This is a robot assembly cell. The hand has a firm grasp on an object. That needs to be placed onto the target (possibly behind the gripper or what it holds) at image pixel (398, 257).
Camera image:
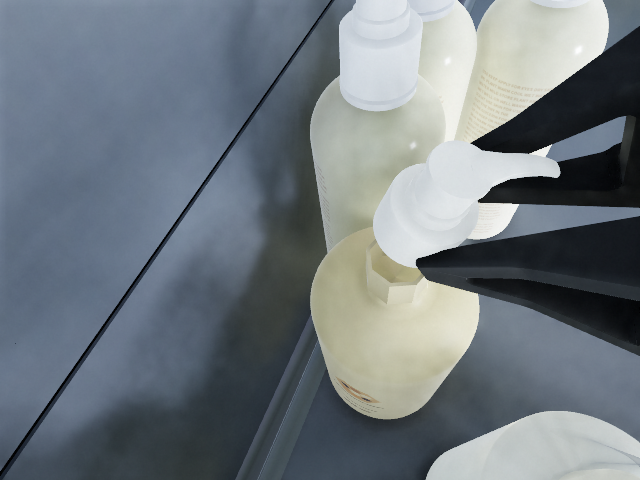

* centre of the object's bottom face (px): [414, 228]
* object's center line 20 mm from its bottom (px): [434, 202]
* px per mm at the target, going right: 2.9
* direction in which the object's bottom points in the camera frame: [-0.10, 0.37, 0.93]
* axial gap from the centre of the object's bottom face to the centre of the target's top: 6.6 mm
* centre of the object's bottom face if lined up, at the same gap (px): [399, 248]
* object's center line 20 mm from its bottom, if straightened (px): [420, 193]
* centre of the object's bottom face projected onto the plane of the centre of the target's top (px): [412, 238]

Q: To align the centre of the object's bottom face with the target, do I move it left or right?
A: left

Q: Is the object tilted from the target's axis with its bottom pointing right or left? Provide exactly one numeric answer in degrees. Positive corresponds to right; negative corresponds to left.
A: -13

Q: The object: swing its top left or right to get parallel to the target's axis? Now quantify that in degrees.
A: 13 deg left

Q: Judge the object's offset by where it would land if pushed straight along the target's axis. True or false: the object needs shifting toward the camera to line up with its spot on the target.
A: True

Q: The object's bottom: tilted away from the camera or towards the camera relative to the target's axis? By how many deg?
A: 7 deg away

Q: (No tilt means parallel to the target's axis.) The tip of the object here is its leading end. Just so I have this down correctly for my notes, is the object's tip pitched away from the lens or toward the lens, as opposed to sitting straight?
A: Away
